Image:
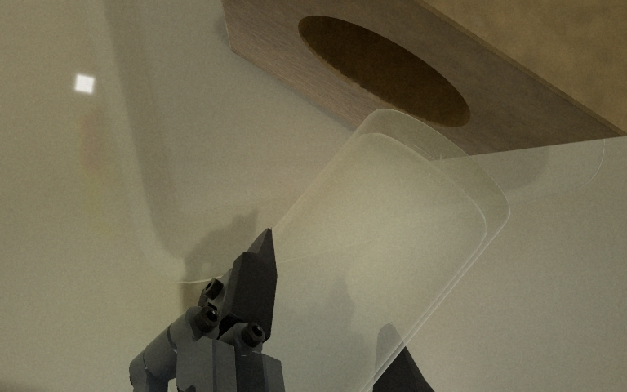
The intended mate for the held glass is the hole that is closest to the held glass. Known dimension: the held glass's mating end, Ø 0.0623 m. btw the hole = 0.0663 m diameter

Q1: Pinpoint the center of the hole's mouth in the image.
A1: [381, 76]
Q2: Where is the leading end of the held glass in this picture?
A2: [442, 160]
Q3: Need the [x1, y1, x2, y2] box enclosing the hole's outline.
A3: [298, 15, 470, 127]
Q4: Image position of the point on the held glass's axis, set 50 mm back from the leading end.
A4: [354, 265]
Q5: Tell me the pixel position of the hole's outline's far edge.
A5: [376, 101]
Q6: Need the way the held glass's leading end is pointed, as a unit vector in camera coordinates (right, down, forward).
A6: [0.64, -0.77, 0.03]
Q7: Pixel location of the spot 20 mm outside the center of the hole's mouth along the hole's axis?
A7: [352, 126]
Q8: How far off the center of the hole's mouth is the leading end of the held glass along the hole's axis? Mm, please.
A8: 11.8 mm
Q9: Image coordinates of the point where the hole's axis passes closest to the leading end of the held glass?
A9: [364, 105]
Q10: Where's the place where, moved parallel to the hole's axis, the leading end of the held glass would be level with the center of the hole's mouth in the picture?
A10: [458, 132]
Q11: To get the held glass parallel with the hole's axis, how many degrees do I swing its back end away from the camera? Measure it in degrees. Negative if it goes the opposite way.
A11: 1
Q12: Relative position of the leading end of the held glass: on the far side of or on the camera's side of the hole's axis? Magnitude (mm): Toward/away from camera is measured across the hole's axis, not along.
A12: Far side, 15.1 mm
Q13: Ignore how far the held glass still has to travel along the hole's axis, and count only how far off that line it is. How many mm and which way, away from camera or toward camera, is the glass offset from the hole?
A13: 15.1 mm away from the camera.
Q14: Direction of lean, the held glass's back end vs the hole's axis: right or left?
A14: Left
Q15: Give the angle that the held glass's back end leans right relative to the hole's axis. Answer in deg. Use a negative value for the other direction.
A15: -10
